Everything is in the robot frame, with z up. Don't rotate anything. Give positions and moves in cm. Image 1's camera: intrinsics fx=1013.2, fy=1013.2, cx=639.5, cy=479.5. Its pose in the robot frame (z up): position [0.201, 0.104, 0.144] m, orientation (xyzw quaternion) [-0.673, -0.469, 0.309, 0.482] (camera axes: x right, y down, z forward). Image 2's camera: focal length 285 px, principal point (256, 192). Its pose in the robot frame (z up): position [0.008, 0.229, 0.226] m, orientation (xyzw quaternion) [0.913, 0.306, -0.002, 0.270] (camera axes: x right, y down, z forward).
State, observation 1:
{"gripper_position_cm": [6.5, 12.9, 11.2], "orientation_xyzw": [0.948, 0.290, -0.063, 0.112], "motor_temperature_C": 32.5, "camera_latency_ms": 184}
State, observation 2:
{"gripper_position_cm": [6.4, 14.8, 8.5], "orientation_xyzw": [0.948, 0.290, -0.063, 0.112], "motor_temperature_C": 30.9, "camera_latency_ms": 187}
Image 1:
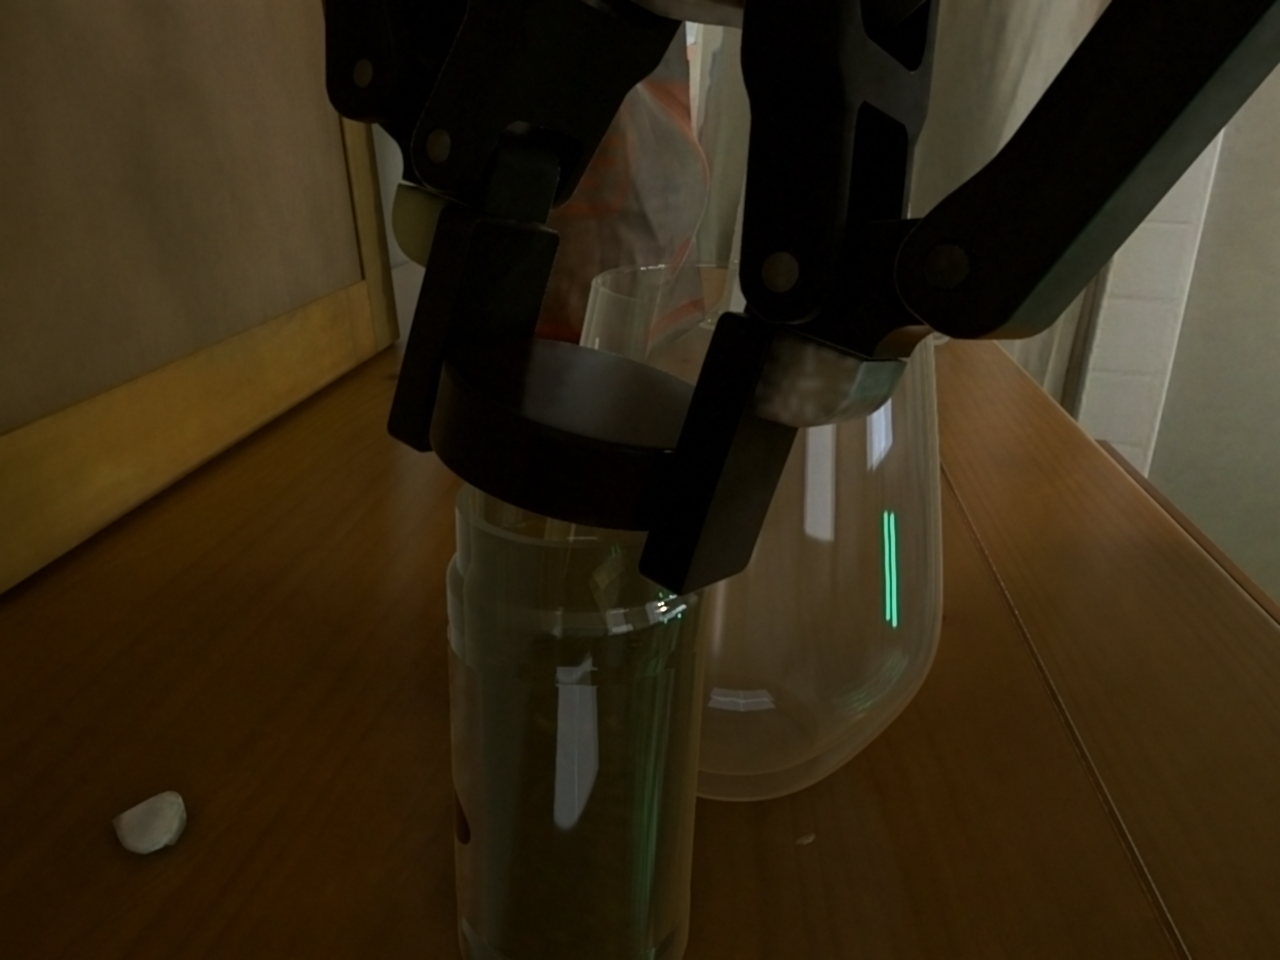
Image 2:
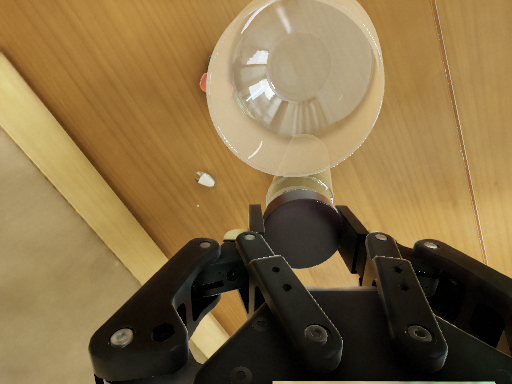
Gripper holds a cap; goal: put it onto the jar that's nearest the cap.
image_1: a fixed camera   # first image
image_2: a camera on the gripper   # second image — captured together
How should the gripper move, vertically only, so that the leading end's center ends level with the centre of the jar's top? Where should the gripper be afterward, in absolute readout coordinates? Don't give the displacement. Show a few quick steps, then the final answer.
Now at [6.4, 14.8, 8.5]
Move by [0.0, 0.0, -0.7]
x: 6.4 + 0.0 = 6.4
y: 14.8 + 0.0 = 14.8
z: 8.5 - 0.7 = 7.8
Final answer: [6.4, 14.8, 7.8]

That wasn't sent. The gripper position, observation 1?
[6.5, 12.9, 11.2]

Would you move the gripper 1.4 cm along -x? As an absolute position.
[5.0, 14.8, 8.5]
